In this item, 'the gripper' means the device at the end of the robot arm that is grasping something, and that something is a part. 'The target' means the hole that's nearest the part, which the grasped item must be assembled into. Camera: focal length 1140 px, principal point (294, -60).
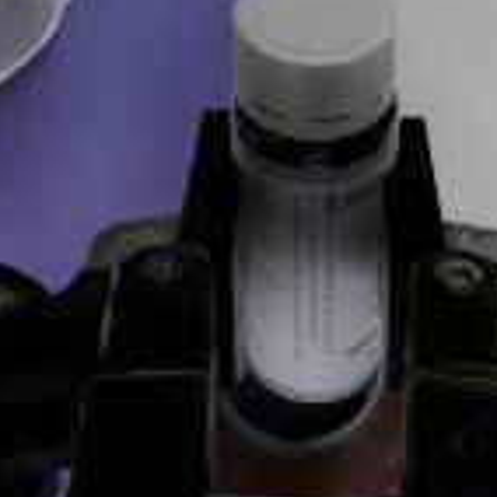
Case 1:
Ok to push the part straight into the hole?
No. Tilt the part's tail end 7° toward the viewer, pivoting on its leading end. Shift the part 0.0023 m to the left. Then push it straight in.
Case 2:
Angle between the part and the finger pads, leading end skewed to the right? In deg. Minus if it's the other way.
0
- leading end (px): (313, 351)
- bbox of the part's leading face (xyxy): [245, 293, 382, 415]
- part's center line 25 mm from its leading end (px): (314, 259)
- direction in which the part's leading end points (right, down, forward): [0.01, 0.80, 0.61]
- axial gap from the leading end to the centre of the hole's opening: 0.0022 m
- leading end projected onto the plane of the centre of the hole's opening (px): (313, 357)
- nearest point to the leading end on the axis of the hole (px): (300, 355)
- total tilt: 7°
